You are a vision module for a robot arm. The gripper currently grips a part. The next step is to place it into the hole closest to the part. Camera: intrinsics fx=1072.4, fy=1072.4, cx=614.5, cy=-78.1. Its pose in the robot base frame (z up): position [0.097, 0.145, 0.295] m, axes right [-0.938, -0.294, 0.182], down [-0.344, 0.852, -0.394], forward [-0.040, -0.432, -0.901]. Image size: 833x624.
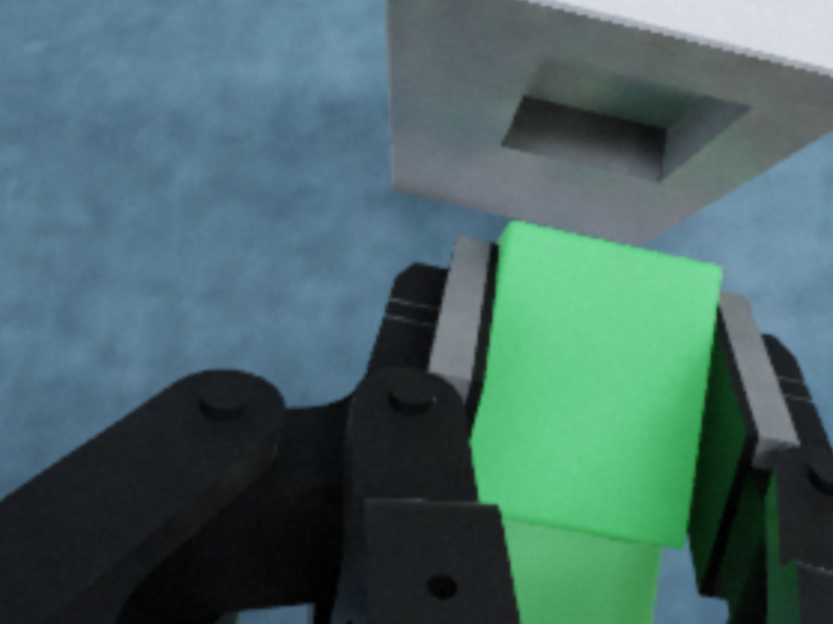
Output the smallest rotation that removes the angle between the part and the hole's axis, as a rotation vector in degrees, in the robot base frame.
[0, 0, 0]

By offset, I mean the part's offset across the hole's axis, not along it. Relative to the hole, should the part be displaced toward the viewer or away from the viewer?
Toward the viewer

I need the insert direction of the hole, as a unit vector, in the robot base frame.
[0.11, -0.99, 0.00]

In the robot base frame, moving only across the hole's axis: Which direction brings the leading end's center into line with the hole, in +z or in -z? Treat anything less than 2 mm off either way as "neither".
+z

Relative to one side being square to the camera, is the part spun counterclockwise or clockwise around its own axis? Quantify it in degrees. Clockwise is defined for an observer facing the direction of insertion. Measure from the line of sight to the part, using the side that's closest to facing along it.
Clockwise, 7.6°
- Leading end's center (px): (582, 266)
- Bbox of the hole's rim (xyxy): [501, 54, 754, 183]
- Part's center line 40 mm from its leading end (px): (530, 537)
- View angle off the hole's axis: 75.6°
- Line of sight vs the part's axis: 82.1°
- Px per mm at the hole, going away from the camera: 1.5
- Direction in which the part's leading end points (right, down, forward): [0.18, -0.88, 0.43]
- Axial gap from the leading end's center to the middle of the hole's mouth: 22.3 mm
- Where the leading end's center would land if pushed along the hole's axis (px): (607, 136)
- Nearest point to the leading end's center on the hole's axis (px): (582, 262)
